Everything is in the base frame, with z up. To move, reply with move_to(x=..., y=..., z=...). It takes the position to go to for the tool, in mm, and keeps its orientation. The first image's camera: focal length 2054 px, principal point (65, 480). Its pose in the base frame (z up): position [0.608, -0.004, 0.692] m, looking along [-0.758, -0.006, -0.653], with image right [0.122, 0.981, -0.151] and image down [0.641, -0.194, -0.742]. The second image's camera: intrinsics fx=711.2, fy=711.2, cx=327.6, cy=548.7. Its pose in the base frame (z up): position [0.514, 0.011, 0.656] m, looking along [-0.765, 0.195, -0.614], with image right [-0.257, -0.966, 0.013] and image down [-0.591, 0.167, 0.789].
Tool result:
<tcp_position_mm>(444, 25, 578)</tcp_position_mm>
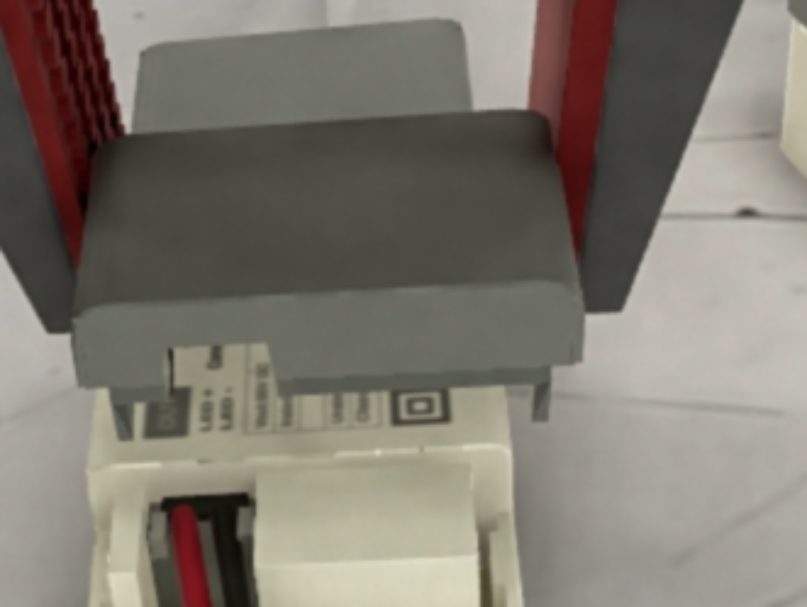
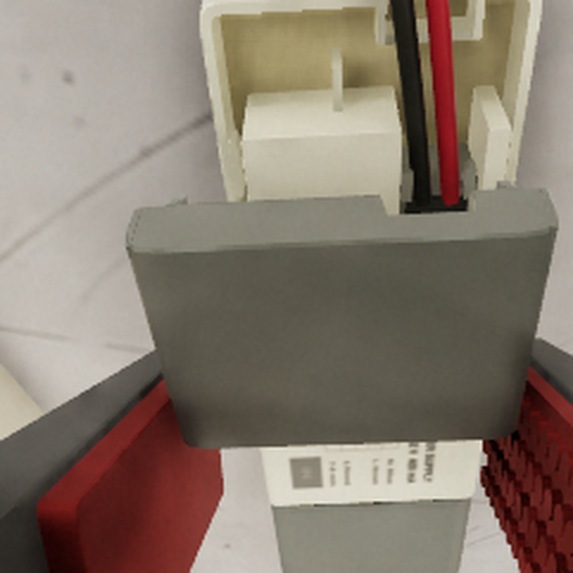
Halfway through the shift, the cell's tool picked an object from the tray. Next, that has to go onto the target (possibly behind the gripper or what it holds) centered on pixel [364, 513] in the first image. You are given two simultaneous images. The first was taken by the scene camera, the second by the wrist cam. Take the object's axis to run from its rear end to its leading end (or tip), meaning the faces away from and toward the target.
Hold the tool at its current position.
move_to(x=444, y=25, z=578)
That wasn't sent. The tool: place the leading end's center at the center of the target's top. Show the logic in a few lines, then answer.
Now at (444, 25, 578)
Move by (4, 1, -16)
x: 444 + 4 = 448
y: 25 + 1 = 26
z: 578 - 16 = 562
Answer: move_to(x=448, y=26, z=562)
